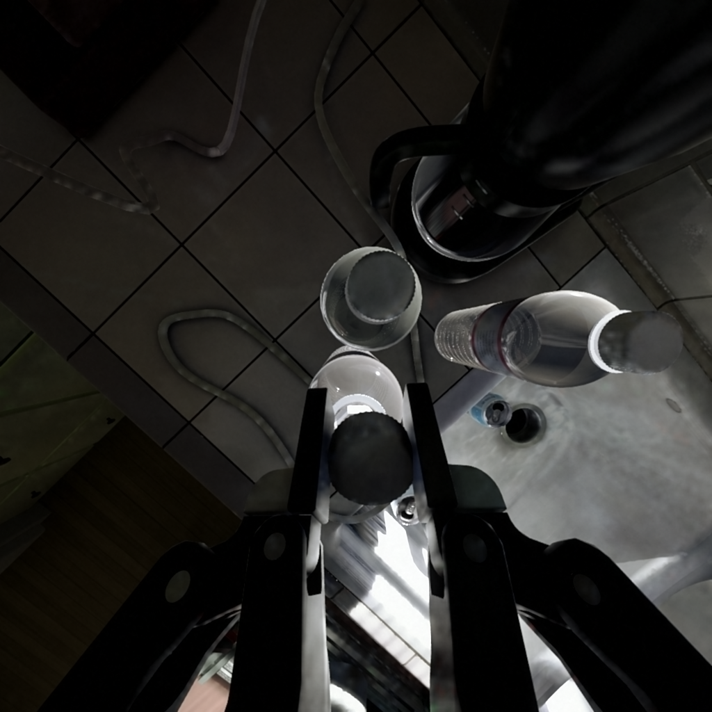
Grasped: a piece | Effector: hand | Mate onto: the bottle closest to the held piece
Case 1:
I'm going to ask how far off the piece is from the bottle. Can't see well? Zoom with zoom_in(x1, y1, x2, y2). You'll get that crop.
zoom_in(290, 340, 430, 480)
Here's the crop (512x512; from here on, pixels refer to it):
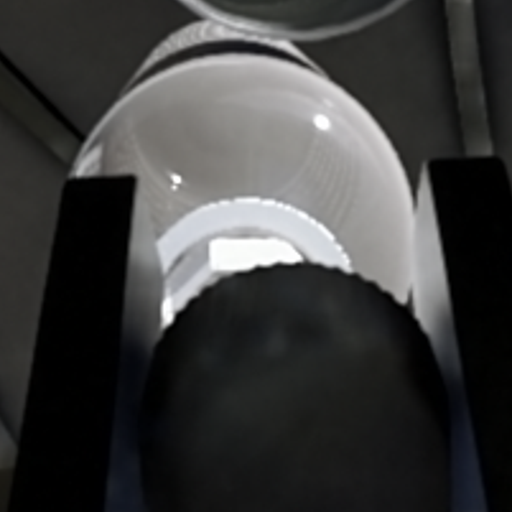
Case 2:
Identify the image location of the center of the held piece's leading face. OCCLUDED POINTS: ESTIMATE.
(294, 398)
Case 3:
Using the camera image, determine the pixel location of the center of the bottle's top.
(248, 347)
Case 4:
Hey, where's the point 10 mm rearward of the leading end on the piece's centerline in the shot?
(297, 463)
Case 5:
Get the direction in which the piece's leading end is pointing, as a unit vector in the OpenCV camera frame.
[0.03, -0.20, 0.98]
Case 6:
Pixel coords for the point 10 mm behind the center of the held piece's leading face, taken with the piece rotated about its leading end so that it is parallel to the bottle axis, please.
(305, 453)
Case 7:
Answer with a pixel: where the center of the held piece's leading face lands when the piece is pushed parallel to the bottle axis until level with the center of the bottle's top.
(277, 310)
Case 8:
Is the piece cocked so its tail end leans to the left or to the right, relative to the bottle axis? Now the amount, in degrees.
5° left
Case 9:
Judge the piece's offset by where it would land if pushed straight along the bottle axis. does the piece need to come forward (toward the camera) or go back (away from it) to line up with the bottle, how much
back, 4 mm
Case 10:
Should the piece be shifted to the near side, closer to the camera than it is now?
No
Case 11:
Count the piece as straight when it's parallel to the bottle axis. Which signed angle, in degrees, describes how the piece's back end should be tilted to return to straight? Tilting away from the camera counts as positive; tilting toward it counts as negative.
-5°
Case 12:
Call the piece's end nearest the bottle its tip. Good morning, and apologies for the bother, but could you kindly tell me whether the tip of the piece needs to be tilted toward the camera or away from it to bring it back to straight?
Away
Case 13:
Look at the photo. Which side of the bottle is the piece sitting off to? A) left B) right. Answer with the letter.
B
